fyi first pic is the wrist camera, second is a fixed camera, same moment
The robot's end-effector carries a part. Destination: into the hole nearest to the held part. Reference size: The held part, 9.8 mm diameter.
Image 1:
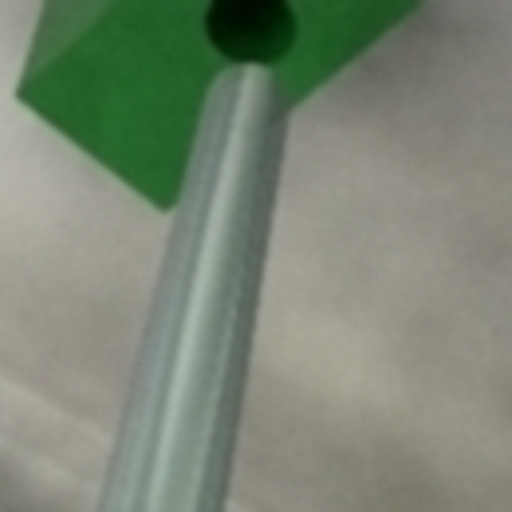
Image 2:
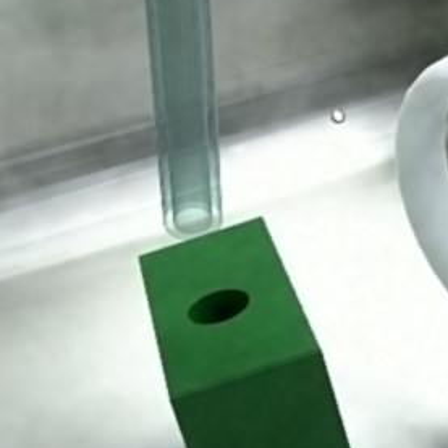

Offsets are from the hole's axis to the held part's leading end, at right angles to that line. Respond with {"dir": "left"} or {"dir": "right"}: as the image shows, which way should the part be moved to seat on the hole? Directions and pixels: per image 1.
{"dir": "left"}

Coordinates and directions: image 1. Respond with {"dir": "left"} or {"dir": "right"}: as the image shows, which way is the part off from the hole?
{"dir": "right"}

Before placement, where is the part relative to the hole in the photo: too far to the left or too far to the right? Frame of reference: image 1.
It's too far to the right.

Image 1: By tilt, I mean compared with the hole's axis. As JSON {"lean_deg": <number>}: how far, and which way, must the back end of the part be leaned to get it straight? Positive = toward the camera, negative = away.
{"lean_deg": -20.6}

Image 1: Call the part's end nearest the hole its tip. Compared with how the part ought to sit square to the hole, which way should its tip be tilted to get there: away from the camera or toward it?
Toward it

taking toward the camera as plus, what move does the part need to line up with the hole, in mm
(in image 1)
-3.3 mm

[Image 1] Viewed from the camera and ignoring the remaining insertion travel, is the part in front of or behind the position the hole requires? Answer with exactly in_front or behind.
in_front

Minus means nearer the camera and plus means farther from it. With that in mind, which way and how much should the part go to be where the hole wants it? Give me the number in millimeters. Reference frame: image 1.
+3.3 mm
